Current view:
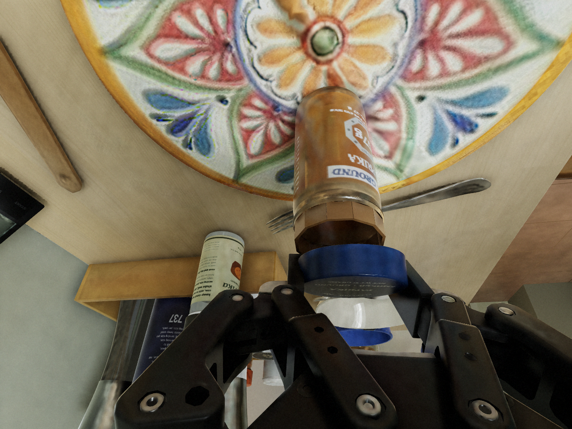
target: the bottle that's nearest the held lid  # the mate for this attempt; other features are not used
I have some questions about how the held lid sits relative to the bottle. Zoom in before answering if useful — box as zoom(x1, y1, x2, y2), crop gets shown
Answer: zoom(270, 100, 490, 320)
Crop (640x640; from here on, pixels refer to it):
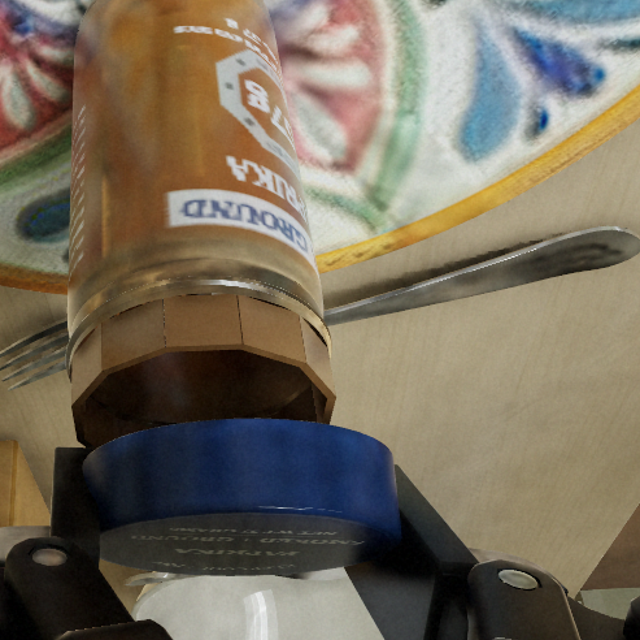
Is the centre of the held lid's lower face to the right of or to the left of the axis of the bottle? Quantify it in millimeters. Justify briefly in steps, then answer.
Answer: Leading end at [233, 468], bottle at [200, 421]
Gap along the axis ≈ 7.2 mm
Pushed straight on, it lands at [229, 430]
Its miss has a component of 27.9 px to the right
Scale that way ≈ 5.91 px/mm
Offset = 27.9 / 5.91 = 4.7 mm
So: 4.7 mm right
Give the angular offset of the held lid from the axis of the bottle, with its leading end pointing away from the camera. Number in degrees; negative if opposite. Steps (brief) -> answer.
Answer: If it were straight, the held lid would be seen about 63° from end-on
It's seen about 74° from end-on
Its rear end leans 74 - 63 = 11° further from the camera, so its leading end points nearer to the camera
So: -11
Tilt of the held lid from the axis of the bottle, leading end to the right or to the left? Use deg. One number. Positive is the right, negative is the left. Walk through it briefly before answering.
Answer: Leading end at [233, 468]
10 mm back along its center line: [236, 527]
If it were straight, that would be at [238, 523]
The difference has a component of 2.0 px to the left
At about 6.25 px/mm, that's 2.0 / 6.25 = 0.3 mm
Its rear end leans asin(0.3 / 10) = 2° that way, so its leading end points to the right
So: 2
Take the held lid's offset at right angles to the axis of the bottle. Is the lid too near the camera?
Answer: No
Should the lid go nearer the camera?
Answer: Yes
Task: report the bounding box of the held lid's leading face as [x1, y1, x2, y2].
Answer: [82, 417, 392, 505]
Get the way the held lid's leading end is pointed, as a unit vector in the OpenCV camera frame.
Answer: [0.03, -0.91, 0.42]
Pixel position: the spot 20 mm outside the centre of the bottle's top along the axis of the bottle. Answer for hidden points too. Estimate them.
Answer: [209, 531]
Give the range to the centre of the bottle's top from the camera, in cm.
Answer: 16.1 cm
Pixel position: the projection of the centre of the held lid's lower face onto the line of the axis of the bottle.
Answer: [203, 459]
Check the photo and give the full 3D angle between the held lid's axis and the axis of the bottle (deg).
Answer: 11
